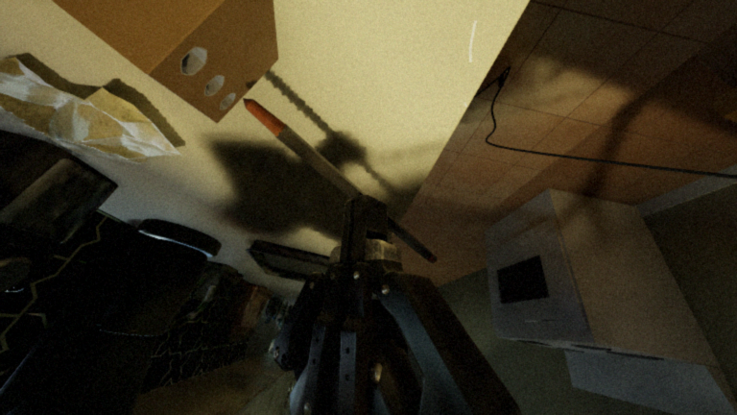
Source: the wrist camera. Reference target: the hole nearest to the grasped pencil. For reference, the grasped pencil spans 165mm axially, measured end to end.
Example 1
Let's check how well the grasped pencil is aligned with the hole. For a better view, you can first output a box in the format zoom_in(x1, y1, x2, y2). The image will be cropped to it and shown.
zoom_in(190, 50, 320, 180)
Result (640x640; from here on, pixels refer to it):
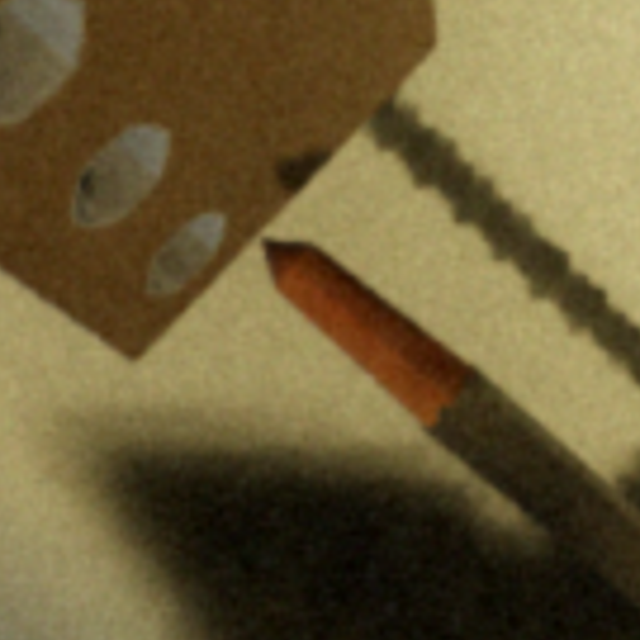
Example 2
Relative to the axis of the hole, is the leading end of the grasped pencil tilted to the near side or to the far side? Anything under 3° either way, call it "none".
near side
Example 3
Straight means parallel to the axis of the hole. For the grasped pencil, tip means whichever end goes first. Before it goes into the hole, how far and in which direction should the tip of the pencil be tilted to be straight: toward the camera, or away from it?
13° away from the camera
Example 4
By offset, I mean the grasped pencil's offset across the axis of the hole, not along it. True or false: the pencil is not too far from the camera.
False
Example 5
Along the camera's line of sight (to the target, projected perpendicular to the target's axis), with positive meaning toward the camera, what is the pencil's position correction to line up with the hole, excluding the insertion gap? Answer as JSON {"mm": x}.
{"mm": 3.8}
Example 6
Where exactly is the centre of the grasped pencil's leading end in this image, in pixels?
[260, 238]
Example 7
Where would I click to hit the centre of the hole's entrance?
[121, 177]
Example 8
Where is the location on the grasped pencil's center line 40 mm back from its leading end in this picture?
[628, 549]
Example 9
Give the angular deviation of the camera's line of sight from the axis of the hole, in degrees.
68°
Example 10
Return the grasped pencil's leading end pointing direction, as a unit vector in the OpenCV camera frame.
[-0.64, -0.54, -0.55]
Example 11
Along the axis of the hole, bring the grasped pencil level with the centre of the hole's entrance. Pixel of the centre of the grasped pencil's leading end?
[169, 158]
